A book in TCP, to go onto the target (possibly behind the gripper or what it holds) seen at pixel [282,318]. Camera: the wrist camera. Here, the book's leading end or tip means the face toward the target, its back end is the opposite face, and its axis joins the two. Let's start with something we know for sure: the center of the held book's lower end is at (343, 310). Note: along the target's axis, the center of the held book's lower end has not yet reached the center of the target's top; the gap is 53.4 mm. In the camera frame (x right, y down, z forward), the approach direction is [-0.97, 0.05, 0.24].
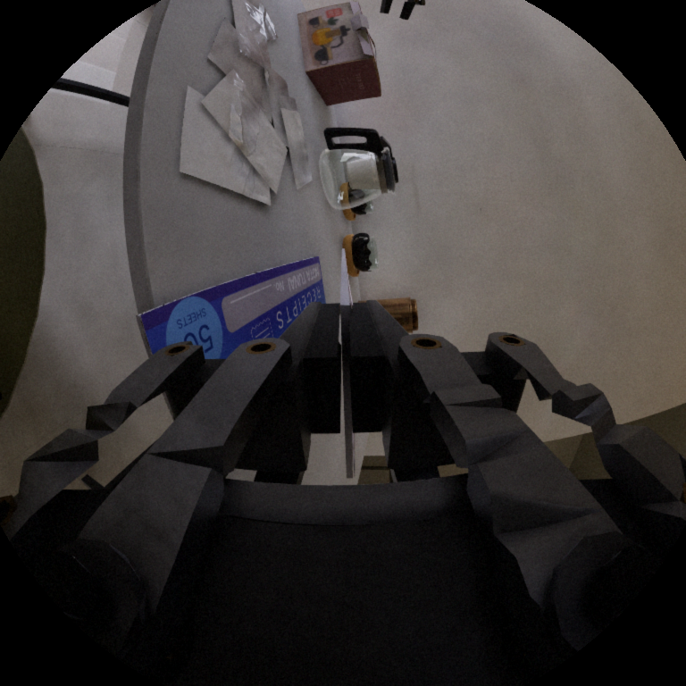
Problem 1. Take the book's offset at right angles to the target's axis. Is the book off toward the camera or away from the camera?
away from the camera
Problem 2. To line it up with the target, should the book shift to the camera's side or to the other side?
the camera's side
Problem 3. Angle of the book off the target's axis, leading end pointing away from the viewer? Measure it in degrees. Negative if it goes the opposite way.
-13
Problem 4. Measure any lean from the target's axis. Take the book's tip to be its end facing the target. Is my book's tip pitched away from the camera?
No.
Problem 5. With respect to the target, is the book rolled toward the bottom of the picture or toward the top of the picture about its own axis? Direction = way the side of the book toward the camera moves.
Down
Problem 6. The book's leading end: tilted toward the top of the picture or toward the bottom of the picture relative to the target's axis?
Up
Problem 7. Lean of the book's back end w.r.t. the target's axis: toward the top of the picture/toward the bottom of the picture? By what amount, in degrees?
3° down
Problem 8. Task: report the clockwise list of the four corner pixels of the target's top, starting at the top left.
(137, 315), (318, 255), (329, 320), (207, 474)
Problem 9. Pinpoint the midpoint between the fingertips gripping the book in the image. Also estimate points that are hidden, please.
(344, 329)
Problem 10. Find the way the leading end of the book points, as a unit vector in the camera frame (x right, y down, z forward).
[-1.00, 0.03, 0.01]
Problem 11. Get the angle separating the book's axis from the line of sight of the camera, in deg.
90
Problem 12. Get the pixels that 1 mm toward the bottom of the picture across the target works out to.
1.1
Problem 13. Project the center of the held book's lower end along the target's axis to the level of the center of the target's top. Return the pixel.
(289, 315)
